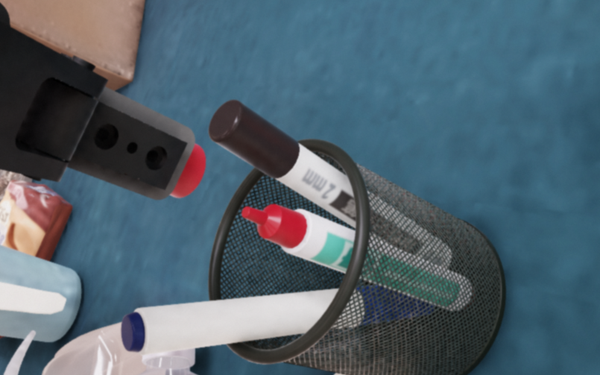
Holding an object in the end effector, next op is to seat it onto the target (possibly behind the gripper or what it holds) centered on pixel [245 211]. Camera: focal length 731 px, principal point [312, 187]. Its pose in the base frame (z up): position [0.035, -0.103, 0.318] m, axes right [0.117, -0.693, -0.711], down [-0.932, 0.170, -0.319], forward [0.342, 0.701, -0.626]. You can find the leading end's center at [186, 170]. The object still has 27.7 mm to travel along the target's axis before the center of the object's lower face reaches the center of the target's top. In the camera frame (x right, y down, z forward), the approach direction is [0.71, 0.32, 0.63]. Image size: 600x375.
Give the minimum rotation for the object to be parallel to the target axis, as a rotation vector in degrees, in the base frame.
[-8, 3, 0]
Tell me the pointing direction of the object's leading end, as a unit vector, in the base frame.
[0.04, 0.14, -0.99]
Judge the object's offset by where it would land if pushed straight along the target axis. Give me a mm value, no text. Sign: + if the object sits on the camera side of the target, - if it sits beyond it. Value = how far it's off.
2.5
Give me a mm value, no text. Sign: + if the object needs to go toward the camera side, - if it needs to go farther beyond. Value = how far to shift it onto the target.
-2.5
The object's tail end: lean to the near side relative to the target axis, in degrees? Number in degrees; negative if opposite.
8
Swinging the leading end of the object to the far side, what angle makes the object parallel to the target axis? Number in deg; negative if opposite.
-8
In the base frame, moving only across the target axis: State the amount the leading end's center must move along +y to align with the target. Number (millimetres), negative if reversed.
4.3
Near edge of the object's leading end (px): [203, 177]
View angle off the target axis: 55°
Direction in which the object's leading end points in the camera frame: [0.61, 0.30, 0.73]
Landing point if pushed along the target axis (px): [254, 198]
